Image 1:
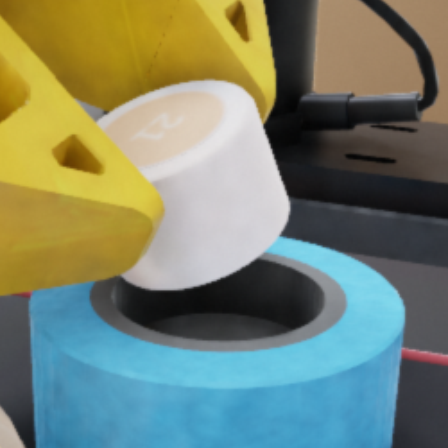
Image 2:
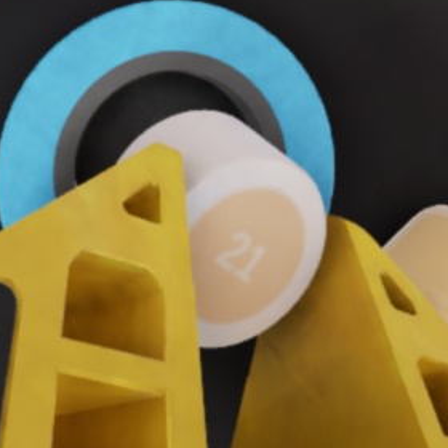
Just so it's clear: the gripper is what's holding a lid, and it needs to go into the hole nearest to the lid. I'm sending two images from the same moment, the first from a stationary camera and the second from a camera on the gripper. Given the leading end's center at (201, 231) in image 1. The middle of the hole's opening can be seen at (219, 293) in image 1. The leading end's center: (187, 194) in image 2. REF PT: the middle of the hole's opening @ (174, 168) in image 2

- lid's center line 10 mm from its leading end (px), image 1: (179, 178)
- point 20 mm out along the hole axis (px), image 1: (223, 172)
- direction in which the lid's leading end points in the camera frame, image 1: [0.29, 0.77, 0.57]
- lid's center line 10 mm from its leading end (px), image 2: (215, 225)
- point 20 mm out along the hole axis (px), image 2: (191, 183)
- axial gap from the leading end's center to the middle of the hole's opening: 10.6 mm
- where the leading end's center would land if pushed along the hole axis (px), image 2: (178, 185)
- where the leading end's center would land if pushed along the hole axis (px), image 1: (200, 294)
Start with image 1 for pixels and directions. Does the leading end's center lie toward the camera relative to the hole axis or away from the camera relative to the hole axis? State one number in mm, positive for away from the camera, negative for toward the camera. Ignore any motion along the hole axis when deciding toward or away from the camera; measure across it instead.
-0.5
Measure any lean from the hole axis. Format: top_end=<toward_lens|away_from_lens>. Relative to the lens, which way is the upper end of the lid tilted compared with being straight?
top_end=toward_lens
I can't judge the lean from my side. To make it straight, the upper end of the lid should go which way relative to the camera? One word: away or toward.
away
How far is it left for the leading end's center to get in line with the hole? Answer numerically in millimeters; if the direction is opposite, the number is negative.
-3.0
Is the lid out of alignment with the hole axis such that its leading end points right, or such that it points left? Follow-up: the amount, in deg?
20° right
